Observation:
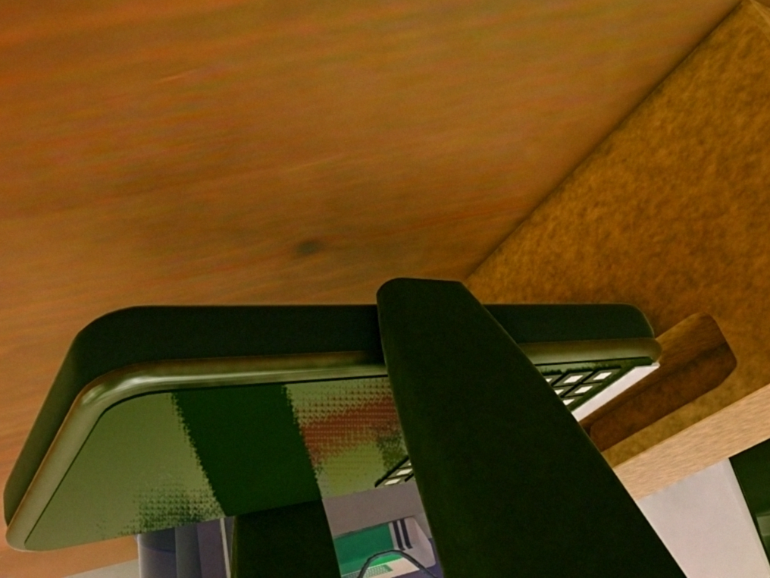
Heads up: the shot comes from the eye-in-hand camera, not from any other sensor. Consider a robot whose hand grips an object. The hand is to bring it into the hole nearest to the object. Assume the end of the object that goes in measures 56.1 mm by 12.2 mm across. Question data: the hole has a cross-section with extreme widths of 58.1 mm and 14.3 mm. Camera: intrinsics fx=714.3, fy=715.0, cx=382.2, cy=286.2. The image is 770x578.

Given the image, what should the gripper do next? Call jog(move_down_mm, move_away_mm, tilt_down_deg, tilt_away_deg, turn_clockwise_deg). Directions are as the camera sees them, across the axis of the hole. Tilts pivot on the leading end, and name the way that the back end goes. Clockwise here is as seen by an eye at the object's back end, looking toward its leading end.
jog(3.2, -3.1, -5, -1, 1)
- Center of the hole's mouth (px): (614, 405)
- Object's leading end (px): (578, 390)
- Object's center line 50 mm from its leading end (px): (373, 414)
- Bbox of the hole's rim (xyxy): [525, 317, 732, 479]
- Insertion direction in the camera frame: [0.85, 0.07, 0.52]
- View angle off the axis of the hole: 40.6°
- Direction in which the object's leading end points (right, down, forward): [0.86, -0.01, 0.51]
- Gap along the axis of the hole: 7 mm
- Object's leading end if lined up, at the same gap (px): (590, 406)
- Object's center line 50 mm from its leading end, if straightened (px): (375, 391)
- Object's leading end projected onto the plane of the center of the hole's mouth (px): (601, 390)
